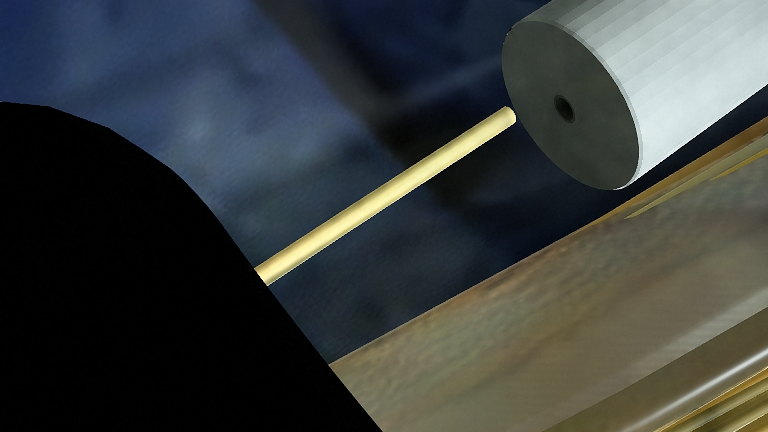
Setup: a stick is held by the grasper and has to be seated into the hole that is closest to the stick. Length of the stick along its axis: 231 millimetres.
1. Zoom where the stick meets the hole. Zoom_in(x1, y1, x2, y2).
zoom_in(410, 0, 610, 200)
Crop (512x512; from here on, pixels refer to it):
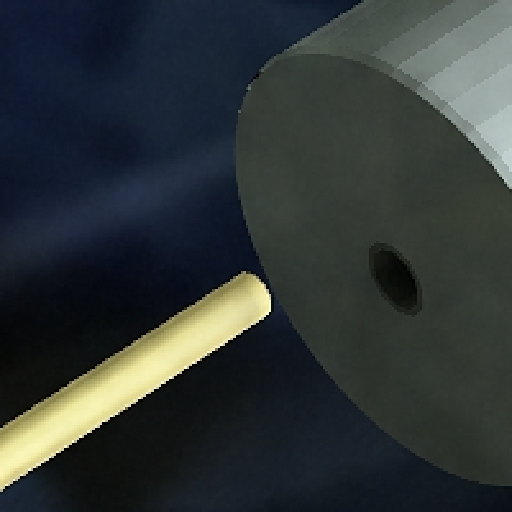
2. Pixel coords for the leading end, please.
(254, 293)
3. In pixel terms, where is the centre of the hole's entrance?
(395, 279)
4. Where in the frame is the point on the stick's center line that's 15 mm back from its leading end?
(105, 394)
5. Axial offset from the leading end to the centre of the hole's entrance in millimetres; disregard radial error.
13 mm
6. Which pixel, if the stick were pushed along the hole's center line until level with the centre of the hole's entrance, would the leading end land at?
(379, 211)
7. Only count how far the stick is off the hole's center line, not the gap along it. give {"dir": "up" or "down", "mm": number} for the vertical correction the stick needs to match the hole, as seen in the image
{"dir": "down", "mm": 5}
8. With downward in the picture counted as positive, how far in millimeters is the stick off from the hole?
-5 mm
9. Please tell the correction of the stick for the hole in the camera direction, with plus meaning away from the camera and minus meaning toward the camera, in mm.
+4 mm
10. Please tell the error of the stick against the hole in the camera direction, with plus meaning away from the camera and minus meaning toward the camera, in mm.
-4 mm
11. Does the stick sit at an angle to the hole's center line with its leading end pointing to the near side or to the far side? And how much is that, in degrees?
far side, 5°
